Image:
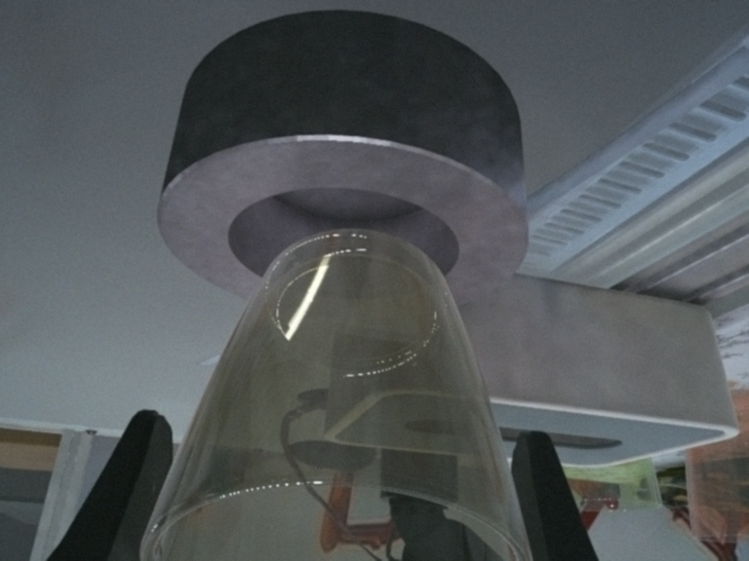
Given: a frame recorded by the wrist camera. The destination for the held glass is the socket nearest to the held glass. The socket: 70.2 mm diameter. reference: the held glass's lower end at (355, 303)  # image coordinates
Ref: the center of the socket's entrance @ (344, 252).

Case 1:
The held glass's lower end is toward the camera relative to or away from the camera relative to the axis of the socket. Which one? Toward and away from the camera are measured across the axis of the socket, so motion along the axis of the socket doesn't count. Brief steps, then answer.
Leading end at (355, 303), socket at (344, 252)
Gap along the axis ≈ 18.6 mm
Pushed straight in, it lands at (358, 246)
Its miss has a component of 6.8 px toward the camera
Scale that way ≈ 1.56 px/mm
Offset = 6.8 / 1.56 = 4.4 mm
=> Toward
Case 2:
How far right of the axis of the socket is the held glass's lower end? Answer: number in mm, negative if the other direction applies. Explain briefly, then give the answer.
Leading end at (355, 303), socket at (344, 252)
Gap along the axis ≈ 18.6 mm
Pushed straight in, it lands at (358, 246)
Its miss has a component of 14.0 px right
Scale that way ≈ 3.29 px/mm
Offset = 14.0 / 3.29 = 4.3 mm
=> +4.3
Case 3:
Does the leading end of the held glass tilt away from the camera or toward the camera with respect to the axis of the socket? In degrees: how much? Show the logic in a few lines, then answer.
If it were straight, the held glass would be seen about 67° from end-on
It's seen about 43° from end-on
Its tail end leans 67 - 43 = 24° toward the camera, so its leading end points away from the camera
=> Away, 24 degrees
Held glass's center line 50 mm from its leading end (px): (344, 452)
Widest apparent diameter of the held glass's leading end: 189 px
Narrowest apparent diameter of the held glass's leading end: 139 px
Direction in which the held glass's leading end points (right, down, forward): [0.02, -0.65, 0.76]
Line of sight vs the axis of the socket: 62 degrees
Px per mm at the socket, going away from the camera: 1.5
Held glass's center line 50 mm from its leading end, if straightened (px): (343, 483)
